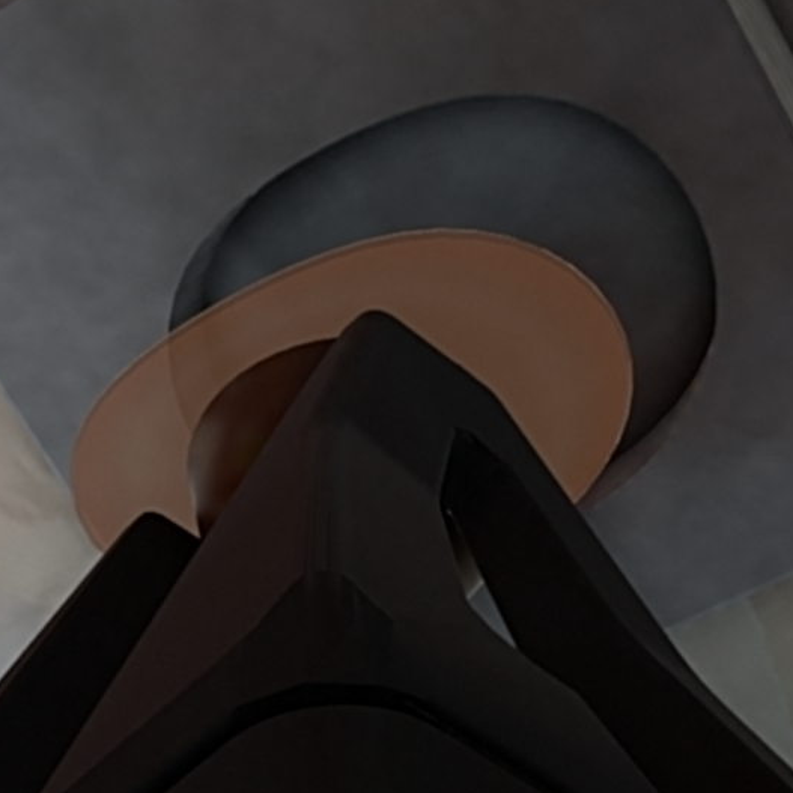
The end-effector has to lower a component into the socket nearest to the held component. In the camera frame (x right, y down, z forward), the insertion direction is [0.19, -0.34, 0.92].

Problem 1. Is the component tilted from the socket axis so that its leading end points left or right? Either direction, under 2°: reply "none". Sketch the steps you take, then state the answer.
Leading end at x=351, y=435
10 mm back along its center line: x=362, y=514
If it were straight, that would be at x=322, y=475
The difference has a component of 35.2 px right
At about 12.0 px/mm, that's 35.2 / 12.0 = 2.9 mm
Its tail end leans asin(2.9 / 10) = 17° that way, so its leading end points left
So: left
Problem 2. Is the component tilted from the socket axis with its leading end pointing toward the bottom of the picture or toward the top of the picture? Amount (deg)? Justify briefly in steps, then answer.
Leading end at x=351, y=435
10 mm back along its center line: x=362, y=514
If it were straight, that would be at x=322, y=475
The difference has a component of 42.4 px toward the bottom of the picture
At about 11.5 px/mm, that's 42.4 / 11.5 = 3.7 mm
Its tail end leans asin(3.7 / 10) = 22° that way, so its leading end points toward the top of the picture
So: up, 22°
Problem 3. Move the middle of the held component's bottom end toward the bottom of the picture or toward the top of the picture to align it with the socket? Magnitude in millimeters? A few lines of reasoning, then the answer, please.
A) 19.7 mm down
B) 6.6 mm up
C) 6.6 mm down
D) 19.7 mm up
Leading end at x=351, y=435, socket at x=434, y=332
Gap along the axis ≈ 9.8 mm
Pushed straight in, it lands at x=376, y=400
Its miss has a component of 71.1 px toward the bottom of the picture
Scale that way ≈ 10.73 px/mm
Offset = 71.1 / 10.73 = 6.6 mm
So: B
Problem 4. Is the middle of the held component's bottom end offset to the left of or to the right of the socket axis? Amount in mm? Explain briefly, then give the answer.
Leading end at x=351, y=435, socket at x=434, y=332
Gap along the axis ≈ 9.8 mm
Pushed straight in, it lands at x=376, y=400
Its miss has a component of 58.8 px left
Scale that way ≈ 10.98 px/mm
Offset = 58.8 / 10.98 = 5.4 mm
So: left, 5.4 mm
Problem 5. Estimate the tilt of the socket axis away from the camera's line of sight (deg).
19°
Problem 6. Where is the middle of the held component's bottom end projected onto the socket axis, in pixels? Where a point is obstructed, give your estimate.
x=412, y=364
